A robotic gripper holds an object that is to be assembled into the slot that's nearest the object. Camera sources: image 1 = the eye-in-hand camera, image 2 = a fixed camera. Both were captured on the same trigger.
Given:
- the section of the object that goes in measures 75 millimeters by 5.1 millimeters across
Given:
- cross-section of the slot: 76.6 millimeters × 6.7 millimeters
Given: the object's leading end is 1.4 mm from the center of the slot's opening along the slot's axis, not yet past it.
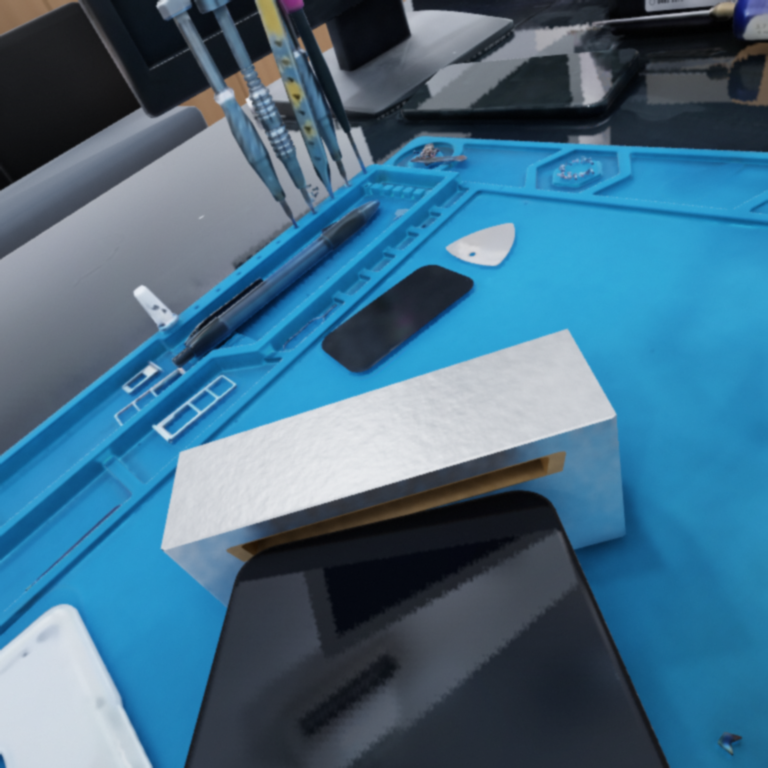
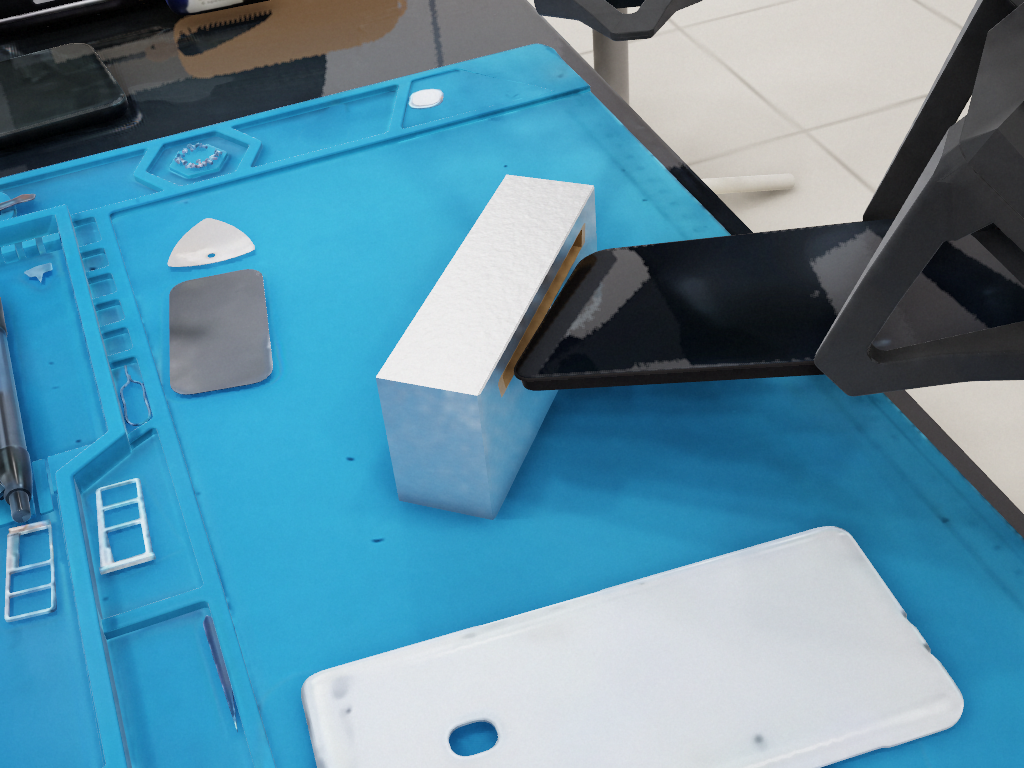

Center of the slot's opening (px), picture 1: [392, 510]
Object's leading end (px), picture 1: [393, 524]
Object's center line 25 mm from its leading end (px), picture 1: [397, 606]
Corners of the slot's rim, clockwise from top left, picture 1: [243, 544], [548, 455], [552, 473], [255, 558]
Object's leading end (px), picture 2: [549, 317]
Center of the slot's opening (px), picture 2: [545, 305]
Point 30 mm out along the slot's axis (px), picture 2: [638, 319]
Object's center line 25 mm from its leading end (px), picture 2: [622, 311]
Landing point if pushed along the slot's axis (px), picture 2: [544, 316]
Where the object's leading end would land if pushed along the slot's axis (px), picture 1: [392, 519]

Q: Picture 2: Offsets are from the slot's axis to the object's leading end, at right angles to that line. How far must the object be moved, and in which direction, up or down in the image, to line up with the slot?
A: 3 mm up

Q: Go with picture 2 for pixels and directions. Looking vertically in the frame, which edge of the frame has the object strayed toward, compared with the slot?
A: The bottom edge

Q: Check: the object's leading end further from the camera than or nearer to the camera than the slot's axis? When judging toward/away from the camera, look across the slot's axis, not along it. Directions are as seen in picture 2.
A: Further

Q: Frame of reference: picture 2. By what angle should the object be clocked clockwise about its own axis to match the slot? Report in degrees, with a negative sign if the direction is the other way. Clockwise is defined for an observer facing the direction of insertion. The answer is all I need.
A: -3.8

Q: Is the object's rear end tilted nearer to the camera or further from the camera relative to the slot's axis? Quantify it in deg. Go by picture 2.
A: 10.3 degrees nearer

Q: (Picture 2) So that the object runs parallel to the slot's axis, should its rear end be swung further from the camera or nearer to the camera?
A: Further

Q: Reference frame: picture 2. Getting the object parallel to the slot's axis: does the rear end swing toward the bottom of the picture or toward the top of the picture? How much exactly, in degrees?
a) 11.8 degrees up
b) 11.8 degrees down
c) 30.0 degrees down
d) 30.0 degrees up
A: b

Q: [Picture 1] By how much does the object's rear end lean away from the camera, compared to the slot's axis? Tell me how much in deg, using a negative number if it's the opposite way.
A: -15.2

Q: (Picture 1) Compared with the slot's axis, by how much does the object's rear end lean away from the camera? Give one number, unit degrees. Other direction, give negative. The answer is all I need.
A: -15.2

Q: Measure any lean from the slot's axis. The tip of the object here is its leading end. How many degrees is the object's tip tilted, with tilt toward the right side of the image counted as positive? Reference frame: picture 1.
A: 3.6°

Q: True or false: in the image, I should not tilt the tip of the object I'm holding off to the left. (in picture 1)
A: False
